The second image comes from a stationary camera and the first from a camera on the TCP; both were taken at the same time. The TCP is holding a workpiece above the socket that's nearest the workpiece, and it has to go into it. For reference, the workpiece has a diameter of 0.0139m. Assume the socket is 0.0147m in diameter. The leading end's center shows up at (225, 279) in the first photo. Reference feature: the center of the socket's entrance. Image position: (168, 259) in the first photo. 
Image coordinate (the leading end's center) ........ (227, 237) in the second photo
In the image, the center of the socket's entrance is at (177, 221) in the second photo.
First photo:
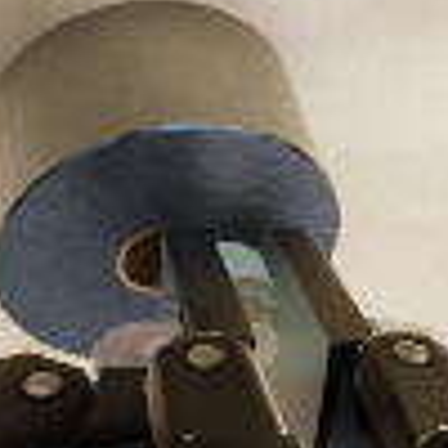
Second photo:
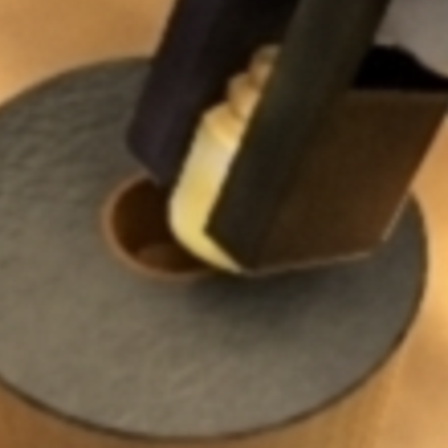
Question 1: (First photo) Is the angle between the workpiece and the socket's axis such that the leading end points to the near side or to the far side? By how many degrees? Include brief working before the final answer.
If it were straight, the workpiece would be seen about 52° from end-on
It's seen about 30° from end-on
Its tail end leans 52 - 30 = 22° to the near side, so its leading end points to the far side
Final answer: far side, 22°

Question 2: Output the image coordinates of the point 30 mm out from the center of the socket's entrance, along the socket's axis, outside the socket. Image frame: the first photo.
(202, 419)

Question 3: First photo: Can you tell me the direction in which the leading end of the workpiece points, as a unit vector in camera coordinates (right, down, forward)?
[0.04, -0.38, 0.92]

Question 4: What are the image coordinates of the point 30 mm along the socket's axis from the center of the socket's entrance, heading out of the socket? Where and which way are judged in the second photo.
(193, 8)

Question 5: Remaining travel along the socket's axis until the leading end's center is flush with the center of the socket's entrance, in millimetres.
4.9 mm

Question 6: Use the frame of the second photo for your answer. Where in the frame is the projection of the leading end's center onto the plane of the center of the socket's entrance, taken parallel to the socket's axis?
(224, 267)

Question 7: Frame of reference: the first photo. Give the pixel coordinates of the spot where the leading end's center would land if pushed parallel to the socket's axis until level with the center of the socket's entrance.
(219, 255)
